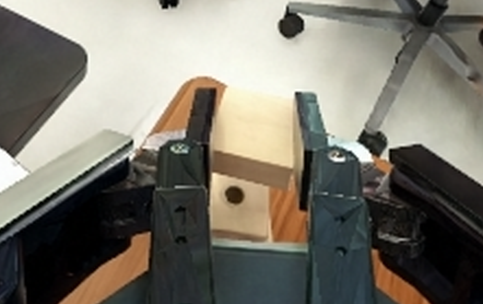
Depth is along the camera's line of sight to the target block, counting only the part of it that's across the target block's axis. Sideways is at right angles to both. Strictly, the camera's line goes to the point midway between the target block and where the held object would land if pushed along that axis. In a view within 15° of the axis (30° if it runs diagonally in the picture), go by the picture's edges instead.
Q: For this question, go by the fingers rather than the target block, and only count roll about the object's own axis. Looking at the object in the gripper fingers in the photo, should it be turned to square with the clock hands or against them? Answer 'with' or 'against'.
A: against

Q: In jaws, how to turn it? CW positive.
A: -12°

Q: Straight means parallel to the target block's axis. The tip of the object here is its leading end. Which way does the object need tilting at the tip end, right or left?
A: Left

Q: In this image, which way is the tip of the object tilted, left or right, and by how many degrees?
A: Right, 11 degrees

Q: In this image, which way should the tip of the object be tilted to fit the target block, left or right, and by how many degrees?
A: Left, 11 degrees

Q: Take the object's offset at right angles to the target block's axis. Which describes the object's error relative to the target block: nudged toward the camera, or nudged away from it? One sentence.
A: It's nudged away from the camera.

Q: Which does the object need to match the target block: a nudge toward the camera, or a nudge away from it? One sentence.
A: It needs a nudge toward the camera.

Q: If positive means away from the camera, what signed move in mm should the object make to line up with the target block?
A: -1.5 mm

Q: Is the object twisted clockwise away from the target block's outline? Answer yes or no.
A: Yes
